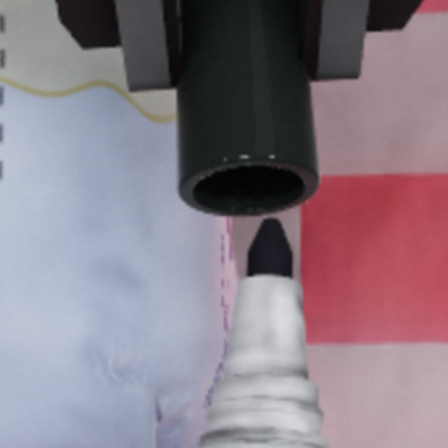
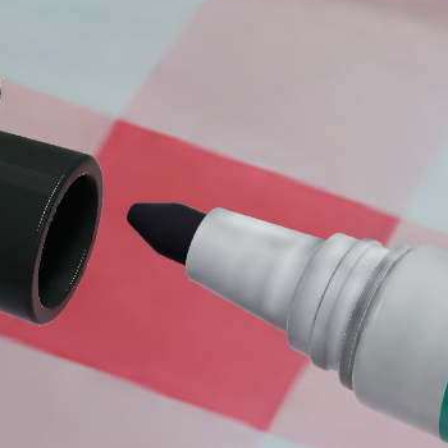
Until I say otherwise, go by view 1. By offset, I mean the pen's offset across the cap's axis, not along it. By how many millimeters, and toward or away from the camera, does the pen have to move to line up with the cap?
4.1 mm away from the camera.
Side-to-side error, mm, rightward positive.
2.3 mm
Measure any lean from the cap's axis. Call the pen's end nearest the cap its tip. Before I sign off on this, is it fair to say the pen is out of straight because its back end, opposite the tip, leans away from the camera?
Yes
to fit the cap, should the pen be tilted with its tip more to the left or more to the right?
left
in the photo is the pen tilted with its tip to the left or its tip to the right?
right
